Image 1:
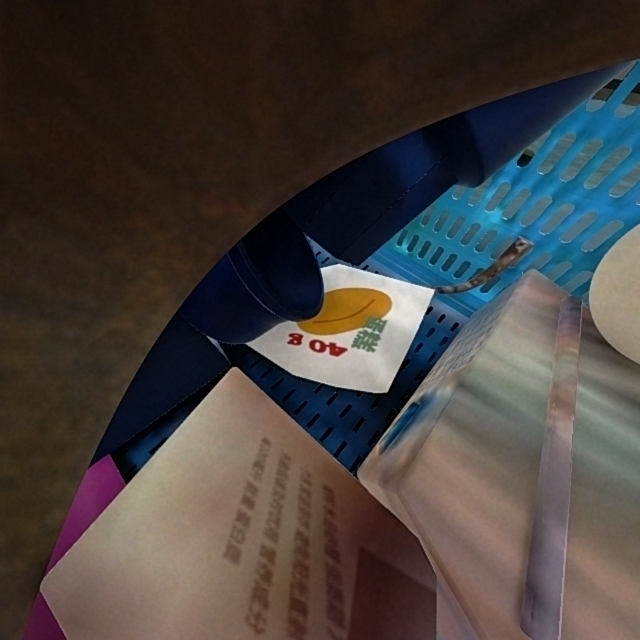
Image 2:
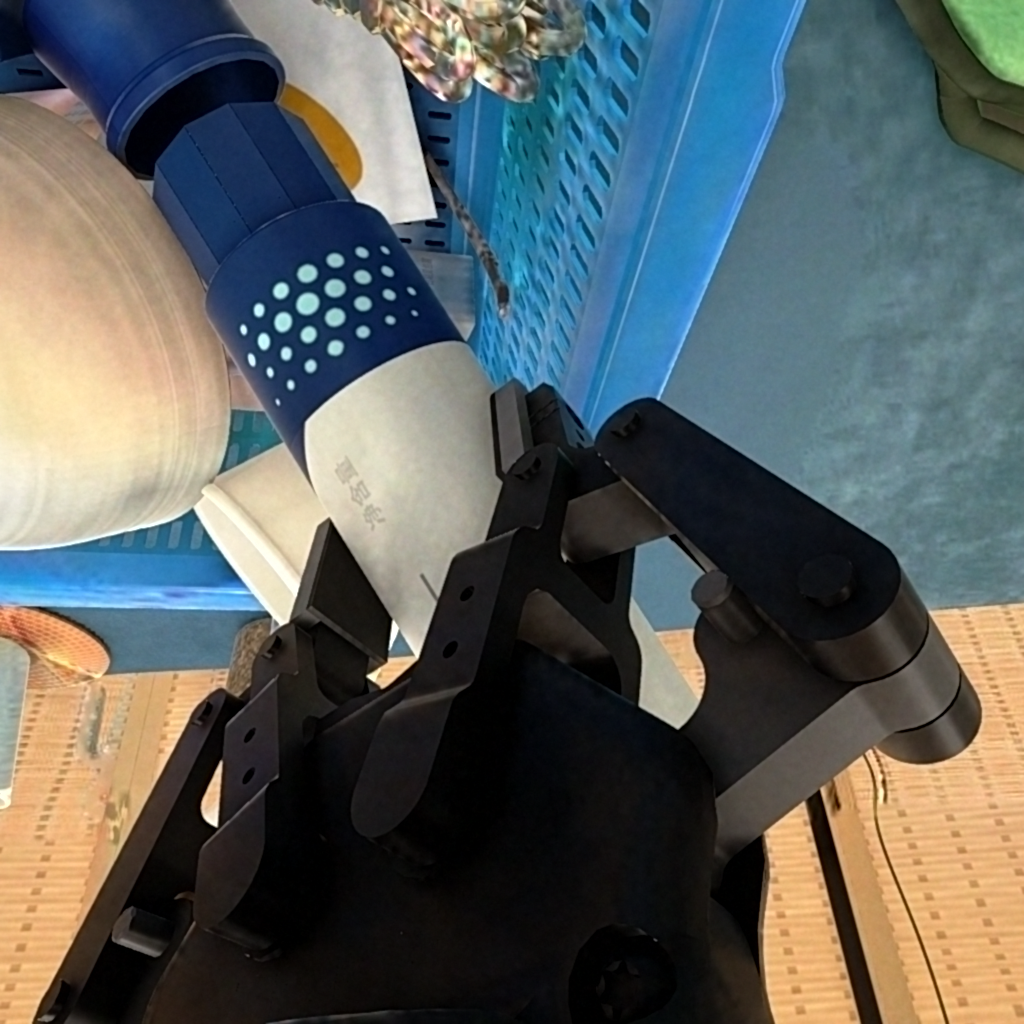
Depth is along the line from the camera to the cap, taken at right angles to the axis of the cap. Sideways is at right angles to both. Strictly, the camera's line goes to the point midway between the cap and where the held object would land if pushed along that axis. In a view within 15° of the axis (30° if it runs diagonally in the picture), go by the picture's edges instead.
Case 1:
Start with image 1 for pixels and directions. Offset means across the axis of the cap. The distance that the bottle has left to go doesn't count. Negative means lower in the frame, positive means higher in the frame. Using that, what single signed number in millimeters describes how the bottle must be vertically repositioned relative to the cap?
-6.2 mm

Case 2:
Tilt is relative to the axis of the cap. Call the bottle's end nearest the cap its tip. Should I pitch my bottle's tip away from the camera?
No.

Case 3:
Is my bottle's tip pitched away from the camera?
Yes.

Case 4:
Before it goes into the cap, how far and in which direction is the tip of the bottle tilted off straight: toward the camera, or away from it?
2° away from the camera

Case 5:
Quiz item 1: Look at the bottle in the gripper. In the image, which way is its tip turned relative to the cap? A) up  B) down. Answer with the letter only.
B
